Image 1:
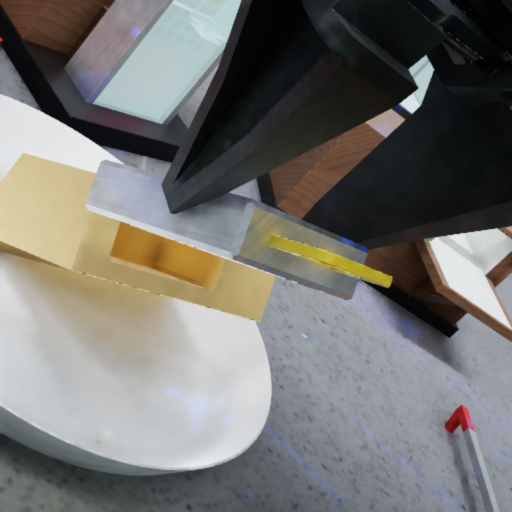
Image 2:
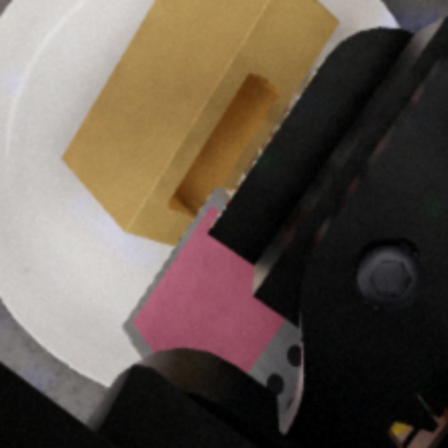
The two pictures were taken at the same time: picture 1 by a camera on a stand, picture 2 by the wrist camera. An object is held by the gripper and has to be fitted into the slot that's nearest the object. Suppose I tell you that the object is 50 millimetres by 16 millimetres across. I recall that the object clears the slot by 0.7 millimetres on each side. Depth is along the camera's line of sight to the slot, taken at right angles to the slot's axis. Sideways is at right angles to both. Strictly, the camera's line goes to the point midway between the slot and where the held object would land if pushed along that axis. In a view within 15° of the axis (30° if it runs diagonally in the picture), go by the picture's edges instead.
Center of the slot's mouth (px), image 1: (171, 253)
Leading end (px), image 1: (152, 206)
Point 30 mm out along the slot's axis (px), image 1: (227, 272)
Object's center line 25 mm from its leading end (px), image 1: (201, 221)
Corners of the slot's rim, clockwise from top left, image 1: (124, 211), (229, 247), (214, 291), (107, 260)
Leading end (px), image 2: (182, 261)
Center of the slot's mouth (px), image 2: (224, 147)
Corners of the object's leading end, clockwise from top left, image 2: (213, 182), (246, 197), (155, 332), (117, 326)
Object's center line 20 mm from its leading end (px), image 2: (223, 306)
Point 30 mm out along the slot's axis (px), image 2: (286, 193)
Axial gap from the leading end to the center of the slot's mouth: 0.0219 m
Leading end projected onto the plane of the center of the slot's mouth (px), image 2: (145, 221)
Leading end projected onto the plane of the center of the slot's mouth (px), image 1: (112, 194)
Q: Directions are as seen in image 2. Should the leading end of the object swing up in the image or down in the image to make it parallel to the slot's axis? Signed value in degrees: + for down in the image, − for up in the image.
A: +1
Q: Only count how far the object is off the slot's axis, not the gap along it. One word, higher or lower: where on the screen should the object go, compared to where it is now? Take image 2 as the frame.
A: higher
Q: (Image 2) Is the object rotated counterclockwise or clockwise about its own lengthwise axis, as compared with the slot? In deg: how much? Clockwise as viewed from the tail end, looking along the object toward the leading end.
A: 1° clockwise
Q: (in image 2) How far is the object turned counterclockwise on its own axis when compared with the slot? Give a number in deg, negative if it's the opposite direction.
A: -1
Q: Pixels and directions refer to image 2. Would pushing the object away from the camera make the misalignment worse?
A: No
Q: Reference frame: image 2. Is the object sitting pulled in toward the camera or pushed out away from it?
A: Pulled in toward the camera, 4.9 mm.
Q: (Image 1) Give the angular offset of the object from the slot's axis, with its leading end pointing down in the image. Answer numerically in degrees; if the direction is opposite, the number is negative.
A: 0
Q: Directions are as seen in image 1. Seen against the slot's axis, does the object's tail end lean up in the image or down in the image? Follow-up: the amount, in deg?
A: 0°
